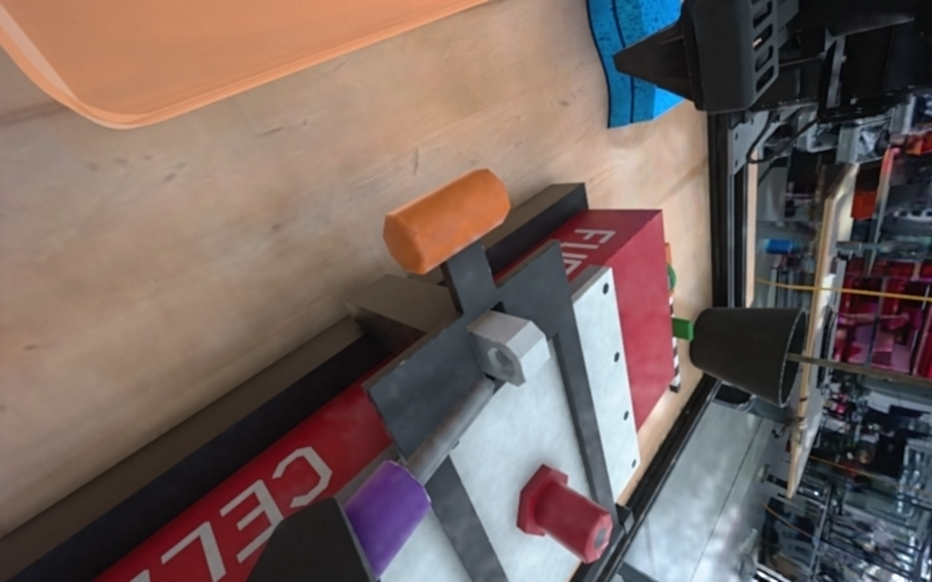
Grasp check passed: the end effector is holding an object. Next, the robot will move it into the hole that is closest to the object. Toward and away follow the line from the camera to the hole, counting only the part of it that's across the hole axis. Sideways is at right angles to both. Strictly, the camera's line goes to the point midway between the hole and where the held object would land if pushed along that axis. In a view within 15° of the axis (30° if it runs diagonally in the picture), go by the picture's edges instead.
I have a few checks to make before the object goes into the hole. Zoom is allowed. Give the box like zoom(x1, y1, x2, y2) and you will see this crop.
zoom(370, 320, 560, 510)
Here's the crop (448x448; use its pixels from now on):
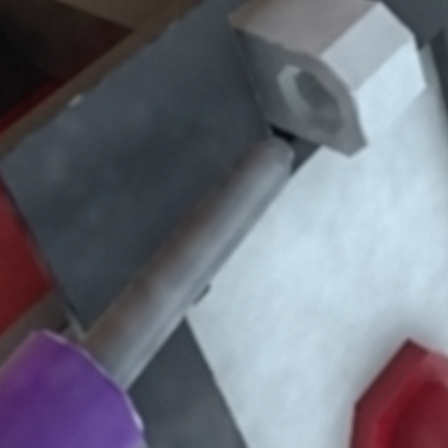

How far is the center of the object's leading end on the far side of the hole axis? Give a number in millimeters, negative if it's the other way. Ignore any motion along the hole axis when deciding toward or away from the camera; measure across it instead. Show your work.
Leading end at (283, 145), hole at (311, 100)
Gap along the axis ≈ 7.1 mm
Pushed straight in, it lands at (322, 109)
Its miss has a component of 2.6 px towards the camera
Scale that way ≈ 3.88 px/mm
Offset = 2.6 / 3.88 = 0.7 mm
Answer: -0.7

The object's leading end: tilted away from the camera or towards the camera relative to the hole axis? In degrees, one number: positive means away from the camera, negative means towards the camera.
+8

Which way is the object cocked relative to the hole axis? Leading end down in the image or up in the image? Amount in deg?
Up, 6°

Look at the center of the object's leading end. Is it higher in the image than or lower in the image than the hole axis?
Lower

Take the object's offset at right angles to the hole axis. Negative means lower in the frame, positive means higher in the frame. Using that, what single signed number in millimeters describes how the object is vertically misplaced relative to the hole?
-1.7 mm

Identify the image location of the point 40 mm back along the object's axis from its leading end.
(45, 435)

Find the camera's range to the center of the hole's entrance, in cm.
11.7 cm

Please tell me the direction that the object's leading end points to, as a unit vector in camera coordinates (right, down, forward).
[0.58, -0.51, 0.64]

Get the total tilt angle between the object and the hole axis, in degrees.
10°
